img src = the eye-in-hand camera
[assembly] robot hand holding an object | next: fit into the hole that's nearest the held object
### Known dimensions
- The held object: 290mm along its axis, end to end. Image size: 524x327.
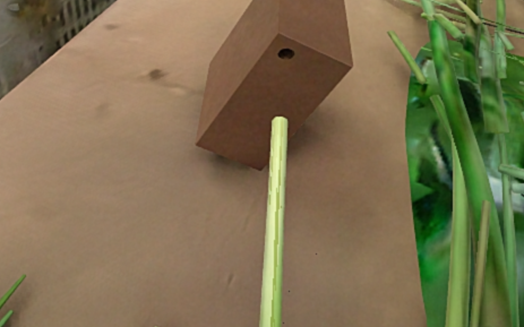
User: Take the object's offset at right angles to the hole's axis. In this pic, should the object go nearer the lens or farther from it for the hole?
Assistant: Nearer
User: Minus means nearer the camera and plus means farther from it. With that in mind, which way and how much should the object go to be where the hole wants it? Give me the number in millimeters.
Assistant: -7.2 mm
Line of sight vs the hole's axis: 41.2 degrees
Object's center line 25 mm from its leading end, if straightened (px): (278, 188)
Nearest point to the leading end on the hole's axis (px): (285, 102)
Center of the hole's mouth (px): (286, 54)
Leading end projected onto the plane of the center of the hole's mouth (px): (281, 69)
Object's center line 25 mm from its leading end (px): (277, 187)
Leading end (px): (280, 118)
